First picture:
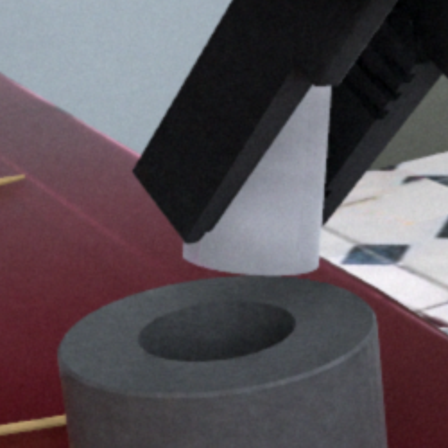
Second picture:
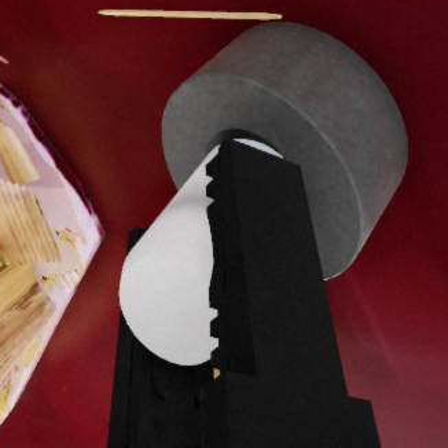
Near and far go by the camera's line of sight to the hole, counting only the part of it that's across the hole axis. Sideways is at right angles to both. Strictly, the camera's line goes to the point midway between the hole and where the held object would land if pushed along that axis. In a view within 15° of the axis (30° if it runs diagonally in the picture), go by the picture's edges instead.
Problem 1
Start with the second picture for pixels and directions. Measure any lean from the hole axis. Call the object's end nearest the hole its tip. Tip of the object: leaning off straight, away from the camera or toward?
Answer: Away

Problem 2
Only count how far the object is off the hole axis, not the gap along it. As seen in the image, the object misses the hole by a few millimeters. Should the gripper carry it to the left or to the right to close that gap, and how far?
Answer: To the left, 1.1 mm

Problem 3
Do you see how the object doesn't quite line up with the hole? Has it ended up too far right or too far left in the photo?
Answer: It's ended up too far right.

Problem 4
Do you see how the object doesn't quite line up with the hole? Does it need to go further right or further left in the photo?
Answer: It needs to go further left.

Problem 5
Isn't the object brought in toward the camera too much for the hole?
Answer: Yes

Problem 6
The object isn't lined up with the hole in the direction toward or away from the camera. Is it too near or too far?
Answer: Too near

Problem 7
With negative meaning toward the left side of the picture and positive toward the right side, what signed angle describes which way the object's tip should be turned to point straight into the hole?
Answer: +4°
